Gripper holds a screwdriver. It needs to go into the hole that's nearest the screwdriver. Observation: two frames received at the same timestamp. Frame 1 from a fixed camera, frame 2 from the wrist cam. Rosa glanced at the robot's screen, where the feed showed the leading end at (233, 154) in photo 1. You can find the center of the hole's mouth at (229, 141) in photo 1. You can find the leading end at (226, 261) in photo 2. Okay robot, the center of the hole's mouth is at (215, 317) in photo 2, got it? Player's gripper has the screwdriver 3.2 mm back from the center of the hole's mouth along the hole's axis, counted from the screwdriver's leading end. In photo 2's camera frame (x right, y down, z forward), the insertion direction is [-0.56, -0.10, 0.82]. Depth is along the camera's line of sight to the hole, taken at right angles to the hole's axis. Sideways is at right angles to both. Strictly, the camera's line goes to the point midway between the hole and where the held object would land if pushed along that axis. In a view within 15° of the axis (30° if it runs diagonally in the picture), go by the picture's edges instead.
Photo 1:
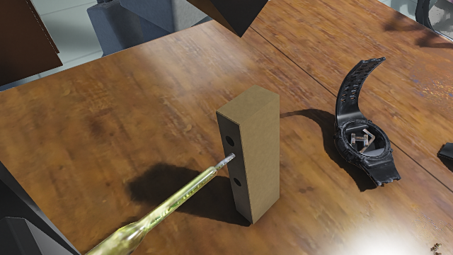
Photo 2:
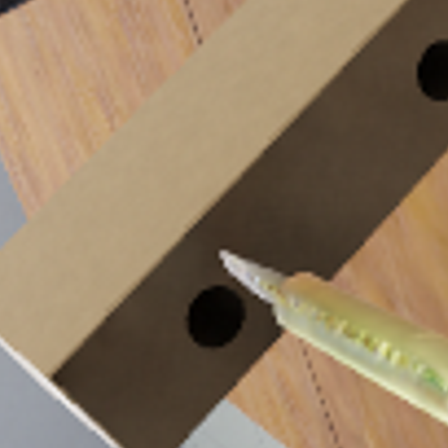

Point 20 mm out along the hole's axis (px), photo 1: (202, 162)
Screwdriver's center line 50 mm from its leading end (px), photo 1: (157, 215)
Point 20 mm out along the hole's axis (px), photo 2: (312, 372)
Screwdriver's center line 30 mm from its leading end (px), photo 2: (383, 346)
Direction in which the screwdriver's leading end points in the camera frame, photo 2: [-0.55, -0.11, 0.83]
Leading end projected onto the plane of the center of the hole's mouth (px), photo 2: (212, 254)
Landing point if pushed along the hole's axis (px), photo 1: (237, 151)
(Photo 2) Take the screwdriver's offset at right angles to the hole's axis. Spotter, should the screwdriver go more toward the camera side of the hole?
No
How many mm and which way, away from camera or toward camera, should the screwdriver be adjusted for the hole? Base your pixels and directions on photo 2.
4.2 mm away from the camera.
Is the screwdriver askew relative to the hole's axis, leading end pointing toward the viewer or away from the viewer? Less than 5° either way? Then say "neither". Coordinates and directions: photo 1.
neither
